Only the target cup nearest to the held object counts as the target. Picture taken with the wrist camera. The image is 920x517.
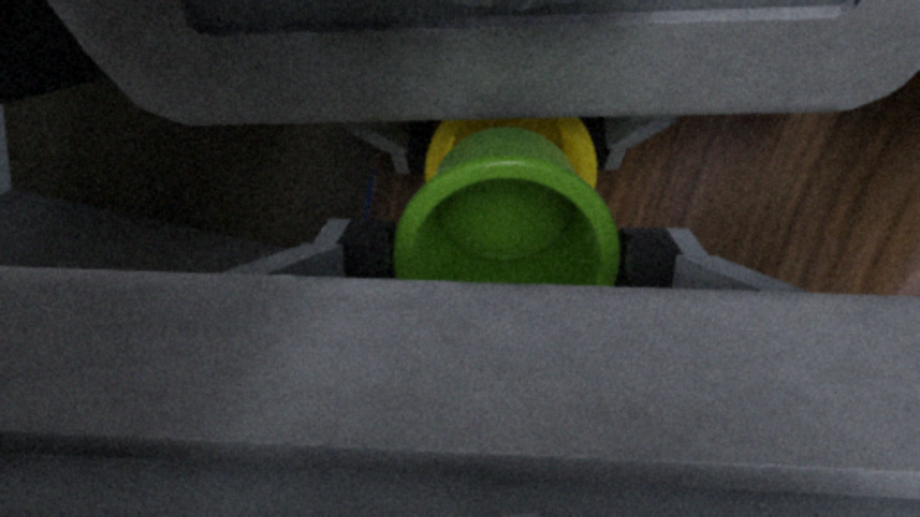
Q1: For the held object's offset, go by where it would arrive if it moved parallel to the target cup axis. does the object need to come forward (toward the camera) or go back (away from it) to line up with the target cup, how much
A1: back, 4 mm
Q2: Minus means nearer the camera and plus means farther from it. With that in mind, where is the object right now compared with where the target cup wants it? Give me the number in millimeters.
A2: -4 mm
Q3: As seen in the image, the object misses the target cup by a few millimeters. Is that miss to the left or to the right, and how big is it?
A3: To the left, 2 mm
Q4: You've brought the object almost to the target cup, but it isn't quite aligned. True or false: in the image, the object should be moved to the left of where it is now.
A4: False
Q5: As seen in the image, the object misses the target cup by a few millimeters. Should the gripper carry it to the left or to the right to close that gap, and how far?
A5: To the right, 2 mm
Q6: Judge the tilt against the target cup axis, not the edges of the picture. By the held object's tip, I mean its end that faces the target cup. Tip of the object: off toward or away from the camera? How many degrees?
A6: Toward, 6°
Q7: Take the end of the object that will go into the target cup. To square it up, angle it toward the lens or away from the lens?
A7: Away from the lens
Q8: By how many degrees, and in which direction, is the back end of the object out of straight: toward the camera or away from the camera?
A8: 6°, away from the camera
